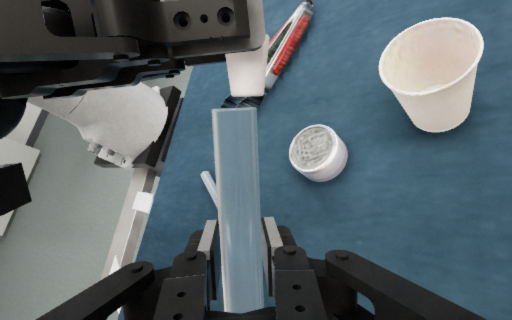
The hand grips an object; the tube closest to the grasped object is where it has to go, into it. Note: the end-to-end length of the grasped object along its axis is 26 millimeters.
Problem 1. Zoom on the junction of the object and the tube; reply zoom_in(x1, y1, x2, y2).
zoom_in(200, 30, 320, 150)
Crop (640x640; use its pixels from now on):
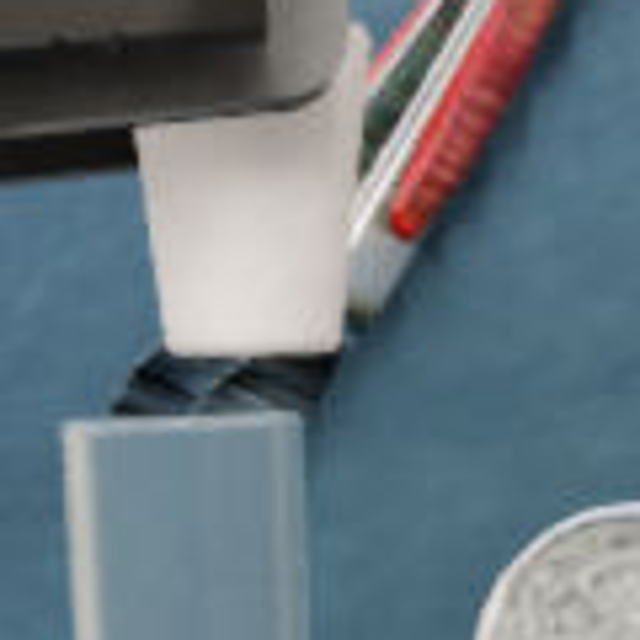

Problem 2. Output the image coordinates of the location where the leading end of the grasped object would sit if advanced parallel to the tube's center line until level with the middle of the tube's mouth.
(256, 413)

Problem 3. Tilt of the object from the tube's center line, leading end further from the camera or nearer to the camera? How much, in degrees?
Further, 1.3°

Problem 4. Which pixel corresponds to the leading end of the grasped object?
(253, 353)

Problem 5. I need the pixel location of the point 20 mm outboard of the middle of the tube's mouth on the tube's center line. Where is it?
(169, 179)

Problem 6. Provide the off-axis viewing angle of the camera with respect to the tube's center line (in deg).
89.9°

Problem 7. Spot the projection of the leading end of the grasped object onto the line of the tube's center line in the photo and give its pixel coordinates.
(178, 356)

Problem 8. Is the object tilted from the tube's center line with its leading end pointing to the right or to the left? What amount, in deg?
Left, 1.1°

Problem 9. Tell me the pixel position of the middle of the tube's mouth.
(181, 416)

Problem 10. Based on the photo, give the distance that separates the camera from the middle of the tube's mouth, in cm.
14.3 cm

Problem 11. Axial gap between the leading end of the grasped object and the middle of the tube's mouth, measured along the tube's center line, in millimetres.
5.2 mm
